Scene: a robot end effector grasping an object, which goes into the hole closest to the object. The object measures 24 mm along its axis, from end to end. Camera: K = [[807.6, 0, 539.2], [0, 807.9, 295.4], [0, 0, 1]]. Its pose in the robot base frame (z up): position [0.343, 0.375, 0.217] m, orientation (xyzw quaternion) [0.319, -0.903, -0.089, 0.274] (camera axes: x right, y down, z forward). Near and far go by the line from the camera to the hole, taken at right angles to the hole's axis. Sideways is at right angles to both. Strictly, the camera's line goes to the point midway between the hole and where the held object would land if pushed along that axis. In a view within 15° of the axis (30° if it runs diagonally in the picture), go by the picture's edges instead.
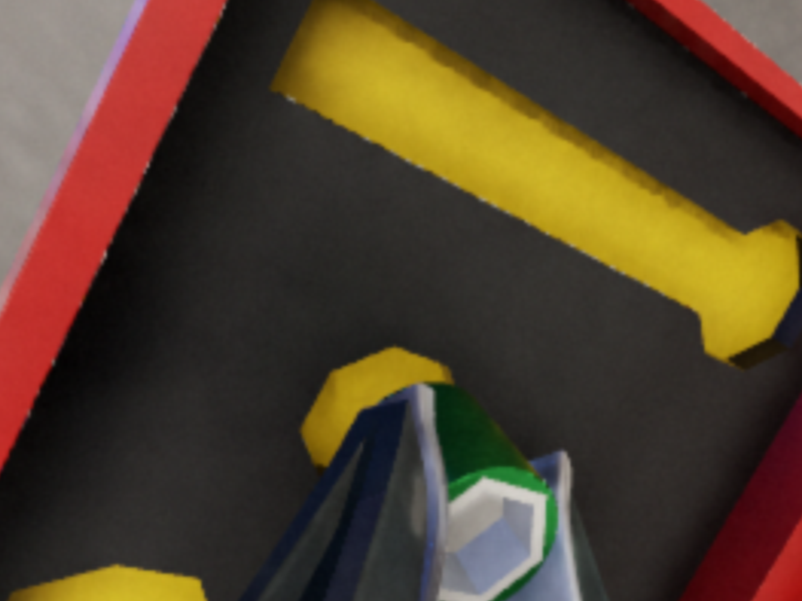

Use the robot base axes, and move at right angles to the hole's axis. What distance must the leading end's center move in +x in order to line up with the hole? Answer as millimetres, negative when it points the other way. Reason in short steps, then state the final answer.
Move right ≈ -2.4 mm, along [-0.39, -0.92, 0.00]
Move away from the camera ≈ -1.5 mm, along [-0.92, 0.39, 0.00]
x: -2.4 × -0.39 + -1.5 × -0.92 = 2.3 mm
So: 2.3

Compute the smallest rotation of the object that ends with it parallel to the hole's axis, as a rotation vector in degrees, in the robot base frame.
[1, 2, 0]

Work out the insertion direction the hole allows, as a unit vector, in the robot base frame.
[0.00, 0.00, -1.00]

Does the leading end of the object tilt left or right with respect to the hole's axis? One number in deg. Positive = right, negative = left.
0

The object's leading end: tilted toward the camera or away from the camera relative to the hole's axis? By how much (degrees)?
Toward, 2°

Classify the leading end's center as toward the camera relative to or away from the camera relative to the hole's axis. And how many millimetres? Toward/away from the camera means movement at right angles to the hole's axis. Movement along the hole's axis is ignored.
Away, 1.5 mm

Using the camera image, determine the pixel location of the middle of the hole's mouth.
(385,423)

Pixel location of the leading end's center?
(419,447)

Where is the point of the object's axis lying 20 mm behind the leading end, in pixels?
(470,526)

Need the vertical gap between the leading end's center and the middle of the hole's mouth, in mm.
8.1 mm

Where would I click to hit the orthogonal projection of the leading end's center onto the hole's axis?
(400,449)

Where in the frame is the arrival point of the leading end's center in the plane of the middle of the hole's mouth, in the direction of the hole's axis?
(402,422)

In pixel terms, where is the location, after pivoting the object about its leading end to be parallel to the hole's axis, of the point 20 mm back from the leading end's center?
(467,523)
